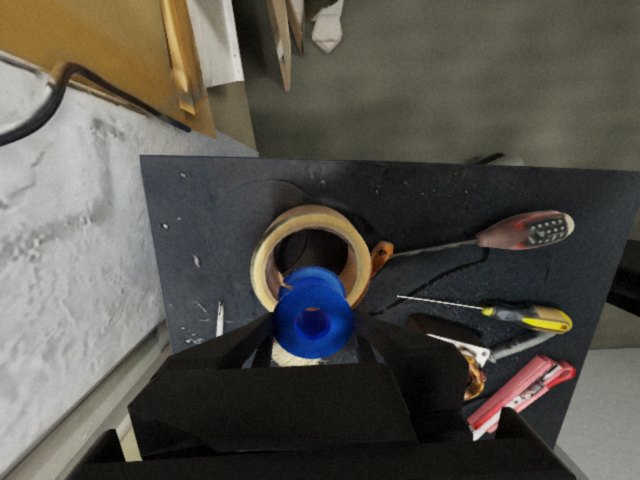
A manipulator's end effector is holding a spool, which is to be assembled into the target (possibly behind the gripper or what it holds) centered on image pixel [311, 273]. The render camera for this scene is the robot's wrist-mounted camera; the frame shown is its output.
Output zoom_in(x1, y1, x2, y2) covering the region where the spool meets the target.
zoom_in(240, 190, 410, 360)
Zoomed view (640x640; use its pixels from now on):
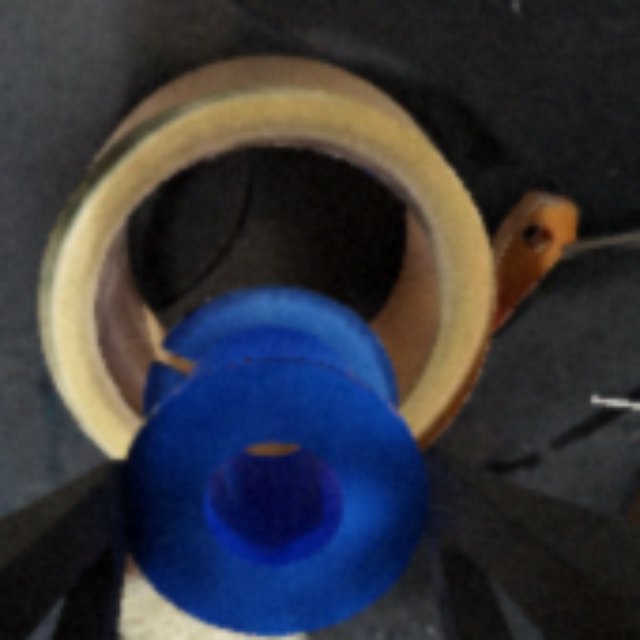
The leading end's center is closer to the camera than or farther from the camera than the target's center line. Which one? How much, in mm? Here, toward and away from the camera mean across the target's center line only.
6.2 mm farther
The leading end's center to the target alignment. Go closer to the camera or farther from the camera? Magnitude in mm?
6.2 mm closer
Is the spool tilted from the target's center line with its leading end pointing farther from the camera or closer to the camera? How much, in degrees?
2° farther
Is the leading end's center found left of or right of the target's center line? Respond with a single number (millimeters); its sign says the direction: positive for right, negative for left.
0.4
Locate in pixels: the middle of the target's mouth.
[267, 314]
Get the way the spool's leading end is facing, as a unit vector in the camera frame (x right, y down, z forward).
[-0.04, -0.25, 0.97]
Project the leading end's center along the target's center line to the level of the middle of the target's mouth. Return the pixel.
[270, 339]
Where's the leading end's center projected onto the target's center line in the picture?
[268, 375]
